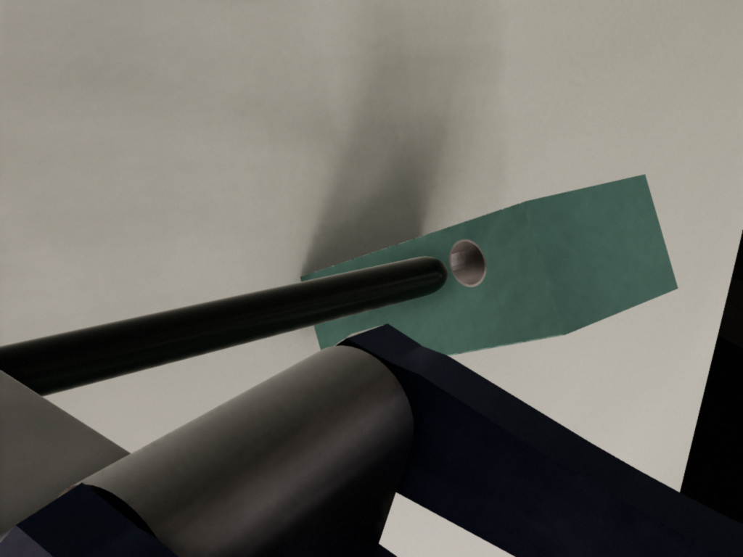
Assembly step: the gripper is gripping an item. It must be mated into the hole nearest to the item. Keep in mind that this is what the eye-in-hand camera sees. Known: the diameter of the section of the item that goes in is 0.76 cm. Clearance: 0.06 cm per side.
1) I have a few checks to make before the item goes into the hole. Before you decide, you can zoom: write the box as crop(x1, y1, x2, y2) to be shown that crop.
crop(320, 160, 500, 340)
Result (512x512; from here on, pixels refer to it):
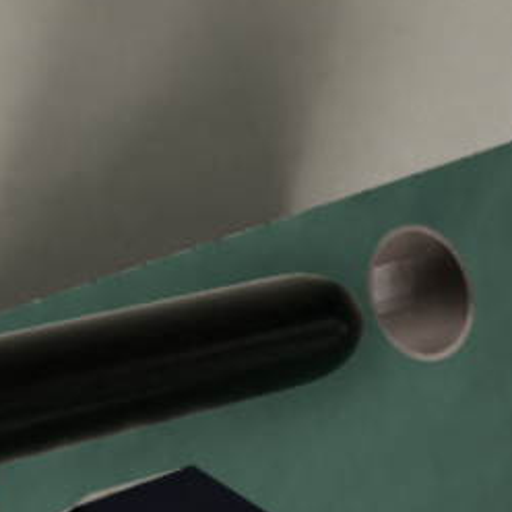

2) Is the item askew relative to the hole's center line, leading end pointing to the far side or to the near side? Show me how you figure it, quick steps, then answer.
Leading end at (347, 316)
30 mm back along its center line: (54, 386)
If it were straight, that would be at (21, 409)
The difference has a component of 35.3 px to the near side
At about 10.26 px/mm, that's 35.3 / 10.26 = 3.4 mm
Its tail end leans asin(3.4 / 30) = 7° that way, so its leading end points to the far side
=> Far side

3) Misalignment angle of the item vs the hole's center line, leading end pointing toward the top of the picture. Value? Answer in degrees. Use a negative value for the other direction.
-2

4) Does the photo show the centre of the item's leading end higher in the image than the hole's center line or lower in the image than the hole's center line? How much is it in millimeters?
Lower, 0.2 mm
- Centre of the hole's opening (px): (419, 293)
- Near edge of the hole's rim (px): (465, 280)
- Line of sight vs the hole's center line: 42°
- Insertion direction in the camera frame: [0.72, -0.20, 0.66]
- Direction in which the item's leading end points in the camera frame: [0.65, -0.15, 0.74]
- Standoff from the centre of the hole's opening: 5.4 mm
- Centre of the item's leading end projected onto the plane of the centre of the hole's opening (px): (399, 302)
